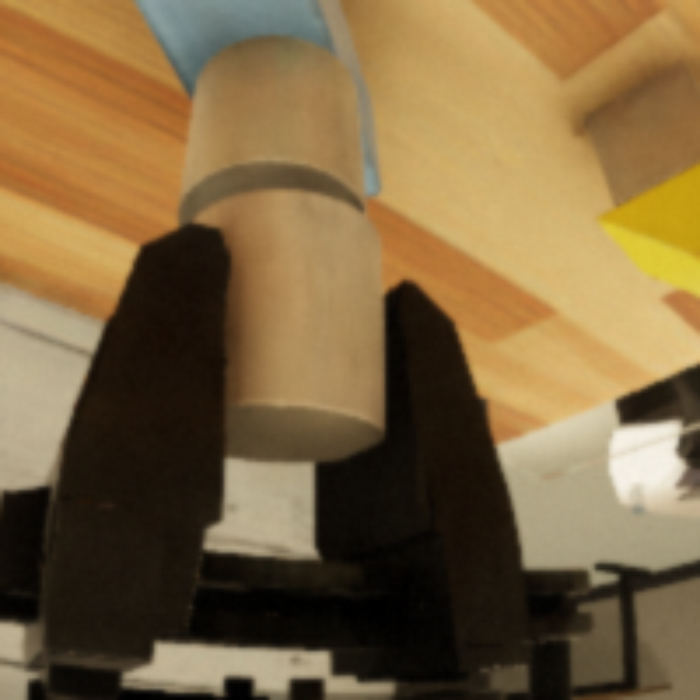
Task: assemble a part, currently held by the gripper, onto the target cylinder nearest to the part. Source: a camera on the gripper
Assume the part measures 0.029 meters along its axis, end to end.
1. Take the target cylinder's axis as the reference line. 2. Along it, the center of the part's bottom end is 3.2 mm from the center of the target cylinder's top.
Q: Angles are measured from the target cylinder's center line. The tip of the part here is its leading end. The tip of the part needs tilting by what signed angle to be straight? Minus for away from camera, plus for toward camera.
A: -6°
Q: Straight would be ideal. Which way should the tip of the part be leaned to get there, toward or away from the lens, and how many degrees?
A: Away from the lens, 6°
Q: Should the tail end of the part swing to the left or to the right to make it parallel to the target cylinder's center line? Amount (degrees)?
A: 0 degrees
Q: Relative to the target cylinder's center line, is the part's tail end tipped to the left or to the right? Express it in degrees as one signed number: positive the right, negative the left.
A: 0
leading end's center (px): [284, 243]
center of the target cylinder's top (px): [272, 227]
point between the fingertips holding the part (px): [281, 293]
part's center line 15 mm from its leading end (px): [280, 337]
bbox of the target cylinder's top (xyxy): [177, 161, 366, 280]
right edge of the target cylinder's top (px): [367, 230]
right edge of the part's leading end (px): [379, 247]
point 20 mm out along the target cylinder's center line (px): [267, 344]
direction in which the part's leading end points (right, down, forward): [0.08, -0.89, 0.44]
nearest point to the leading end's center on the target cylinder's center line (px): [271, 244]
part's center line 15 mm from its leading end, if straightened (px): [281, 332]
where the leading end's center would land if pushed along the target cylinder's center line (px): [284, 226]
